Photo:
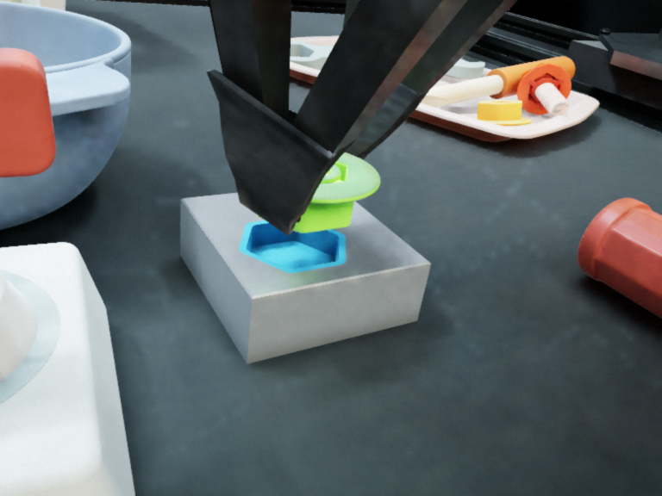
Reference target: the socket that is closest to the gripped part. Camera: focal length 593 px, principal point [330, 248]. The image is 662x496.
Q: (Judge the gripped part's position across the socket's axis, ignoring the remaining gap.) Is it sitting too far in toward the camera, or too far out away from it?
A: Too far in toward the camera

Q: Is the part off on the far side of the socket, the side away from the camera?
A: No

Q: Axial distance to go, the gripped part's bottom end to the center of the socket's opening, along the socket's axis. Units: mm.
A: 11.4 mm

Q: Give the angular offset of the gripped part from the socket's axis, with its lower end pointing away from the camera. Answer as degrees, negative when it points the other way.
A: -1

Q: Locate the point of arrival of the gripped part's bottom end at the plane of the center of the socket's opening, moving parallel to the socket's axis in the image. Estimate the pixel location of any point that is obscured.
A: [299, 248]

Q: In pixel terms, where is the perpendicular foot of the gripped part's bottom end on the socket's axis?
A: [298, 205]

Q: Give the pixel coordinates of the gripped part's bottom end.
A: [304, 210]

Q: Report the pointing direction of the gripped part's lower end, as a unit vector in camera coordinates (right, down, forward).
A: [-0.12, 0.87, 0.47]

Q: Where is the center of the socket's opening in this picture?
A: [294, 242]
